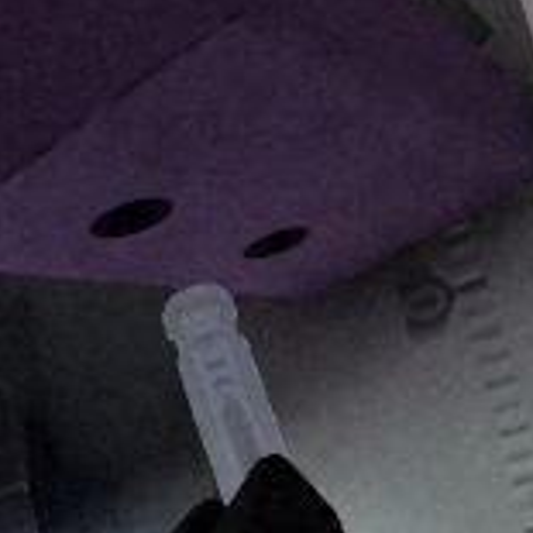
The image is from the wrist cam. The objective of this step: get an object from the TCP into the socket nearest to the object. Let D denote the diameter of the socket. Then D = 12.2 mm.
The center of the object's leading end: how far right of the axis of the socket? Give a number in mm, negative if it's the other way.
+4.6
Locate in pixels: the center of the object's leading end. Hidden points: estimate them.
(192, 294)
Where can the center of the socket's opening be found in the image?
(131, 218)
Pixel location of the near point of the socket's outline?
(125, 203)
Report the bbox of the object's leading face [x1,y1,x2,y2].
[159, 279, 224, 308]
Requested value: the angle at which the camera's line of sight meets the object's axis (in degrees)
74°
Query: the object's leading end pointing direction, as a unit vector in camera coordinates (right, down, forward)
[-0.34, -0.91, 0.22]
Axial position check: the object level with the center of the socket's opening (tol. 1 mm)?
No
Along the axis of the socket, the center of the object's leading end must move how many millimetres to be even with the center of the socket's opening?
12.7 mm
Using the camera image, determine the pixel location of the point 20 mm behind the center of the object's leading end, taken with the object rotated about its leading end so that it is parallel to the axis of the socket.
(240, 431)
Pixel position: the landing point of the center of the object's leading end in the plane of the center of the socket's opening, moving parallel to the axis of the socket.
(164, 212)
